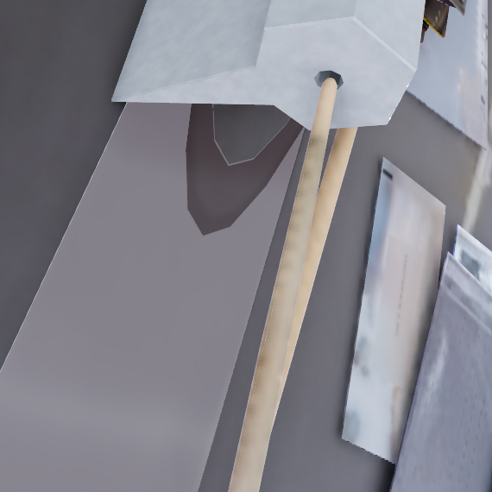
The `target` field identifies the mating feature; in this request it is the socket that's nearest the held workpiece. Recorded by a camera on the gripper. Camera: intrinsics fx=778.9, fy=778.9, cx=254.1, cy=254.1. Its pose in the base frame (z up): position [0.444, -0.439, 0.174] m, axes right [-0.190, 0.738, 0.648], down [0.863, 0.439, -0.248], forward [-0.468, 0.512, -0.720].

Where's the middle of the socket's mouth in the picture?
[328, 80]
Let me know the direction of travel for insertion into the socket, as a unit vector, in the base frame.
[-1.00, 0.00, 0.00]
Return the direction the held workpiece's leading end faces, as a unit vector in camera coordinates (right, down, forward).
[0.21, -0.91, 0.35]
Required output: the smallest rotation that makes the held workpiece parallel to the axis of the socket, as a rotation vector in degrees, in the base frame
[0, -7, -4]
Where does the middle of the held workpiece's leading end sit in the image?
[330, 80]
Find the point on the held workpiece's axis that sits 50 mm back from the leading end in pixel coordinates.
[283, 302]
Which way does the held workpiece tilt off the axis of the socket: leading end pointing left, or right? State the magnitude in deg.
right, 1°
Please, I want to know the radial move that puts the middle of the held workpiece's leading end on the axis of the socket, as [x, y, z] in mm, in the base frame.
[0.0, 1.2, -2.1]
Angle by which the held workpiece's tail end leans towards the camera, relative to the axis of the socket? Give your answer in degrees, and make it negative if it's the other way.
-8
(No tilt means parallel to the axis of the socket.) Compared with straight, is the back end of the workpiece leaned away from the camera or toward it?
Away from the camera
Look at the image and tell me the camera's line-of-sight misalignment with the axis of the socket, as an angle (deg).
49°
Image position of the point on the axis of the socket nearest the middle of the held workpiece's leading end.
[327, 87]
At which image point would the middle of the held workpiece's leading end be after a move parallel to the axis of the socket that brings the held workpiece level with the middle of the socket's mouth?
[332, 73]
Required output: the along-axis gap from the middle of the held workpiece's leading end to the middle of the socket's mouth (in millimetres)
2.0 mm
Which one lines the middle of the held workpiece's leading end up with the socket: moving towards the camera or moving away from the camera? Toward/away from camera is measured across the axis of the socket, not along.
away
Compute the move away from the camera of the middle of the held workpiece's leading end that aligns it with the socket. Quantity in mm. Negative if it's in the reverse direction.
2.4
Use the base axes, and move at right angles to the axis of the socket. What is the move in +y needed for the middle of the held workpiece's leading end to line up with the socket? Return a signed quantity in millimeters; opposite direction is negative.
1.2
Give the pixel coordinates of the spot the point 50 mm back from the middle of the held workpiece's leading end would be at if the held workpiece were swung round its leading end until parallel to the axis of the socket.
[290, 290]
